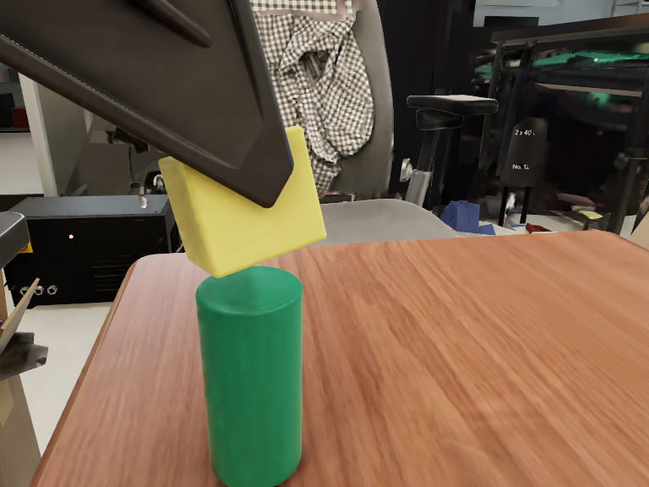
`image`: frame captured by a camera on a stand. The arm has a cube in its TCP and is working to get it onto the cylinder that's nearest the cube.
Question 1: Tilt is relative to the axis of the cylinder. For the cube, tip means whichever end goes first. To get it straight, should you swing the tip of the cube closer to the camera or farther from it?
farther
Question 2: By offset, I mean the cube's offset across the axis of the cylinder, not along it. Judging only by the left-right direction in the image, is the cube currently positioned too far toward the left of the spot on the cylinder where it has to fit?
No
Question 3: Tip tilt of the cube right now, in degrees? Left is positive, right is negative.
-13°
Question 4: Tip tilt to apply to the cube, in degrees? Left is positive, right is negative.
+13°
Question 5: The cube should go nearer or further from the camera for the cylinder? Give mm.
Further, 2.1 mm.
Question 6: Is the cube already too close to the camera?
Yes
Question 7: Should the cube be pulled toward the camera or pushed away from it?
pushed
